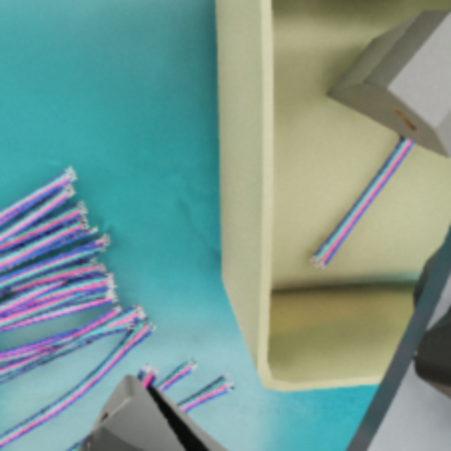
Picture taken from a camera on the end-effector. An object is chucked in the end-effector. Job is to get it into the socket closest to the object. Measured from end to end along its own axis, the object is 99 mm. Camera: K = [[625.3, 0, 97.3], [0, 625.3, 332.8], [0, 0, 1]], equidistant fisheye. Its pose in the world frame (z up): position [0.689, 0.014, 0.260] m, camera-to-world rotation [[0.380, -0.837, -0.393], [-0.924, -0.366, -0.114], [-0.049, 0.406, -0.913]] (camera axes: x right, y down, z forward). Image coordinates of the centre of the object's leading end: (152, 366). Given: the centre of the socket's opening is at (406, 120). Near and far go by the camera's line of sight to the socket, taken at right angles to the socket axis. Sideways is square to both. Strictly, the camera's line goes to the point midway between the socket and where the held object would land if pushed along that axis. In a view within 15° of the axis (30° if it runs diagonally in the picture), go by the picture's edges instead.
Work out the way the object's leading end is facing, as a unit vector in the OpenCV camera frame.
[0.50, -0.84, -0.21]
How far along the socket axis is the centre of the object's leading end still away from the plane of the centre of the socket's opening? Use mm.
96 mm
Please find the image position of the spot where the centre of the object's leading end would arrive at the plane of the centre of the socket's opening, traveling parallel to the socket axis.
(390, 98)
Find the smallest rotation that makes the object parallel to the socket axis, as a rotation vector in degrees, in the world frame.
[-3, -10, -7]
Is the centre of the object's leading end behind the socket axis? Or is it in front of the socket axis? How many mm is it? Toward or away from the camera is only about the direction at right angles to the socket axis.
Unclear from this view: probably between 12 mm in front and 1 mm in front. I'd look again from closer, or from another side.
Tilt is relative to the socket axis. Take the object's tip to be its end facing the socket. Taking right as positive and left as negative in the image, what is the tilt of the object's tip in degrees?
-10°
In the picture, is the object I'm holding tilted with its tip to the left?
Yes
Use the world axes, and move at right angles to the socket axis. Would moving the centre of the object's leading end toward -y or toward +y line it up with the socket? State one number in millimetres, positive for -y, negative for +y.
8
